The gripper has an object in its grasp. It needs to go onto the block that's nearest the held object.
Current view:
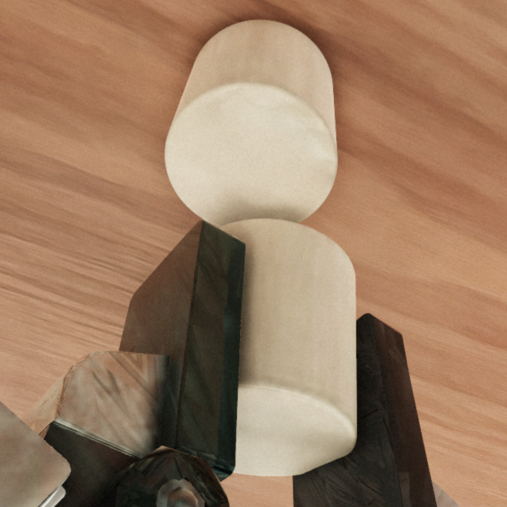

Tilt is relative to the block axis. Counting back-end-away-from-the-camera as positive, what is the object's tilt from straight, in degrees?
8 degrees
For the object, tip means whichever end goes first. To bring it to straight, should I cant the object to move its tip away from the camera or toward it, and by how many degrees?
Tip away from the camera, 8°
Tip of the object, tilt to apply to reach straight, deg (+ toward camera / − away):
-8°
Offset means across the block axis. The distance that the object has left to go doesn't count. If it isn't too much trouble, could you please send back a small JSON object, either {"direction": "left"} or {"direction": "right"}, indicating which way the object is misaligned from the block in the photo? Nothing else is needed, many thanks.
{"direction": "right"}
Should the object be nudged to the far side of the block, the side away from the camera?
No
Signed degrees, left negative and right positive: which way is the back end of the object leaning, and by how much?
-2°
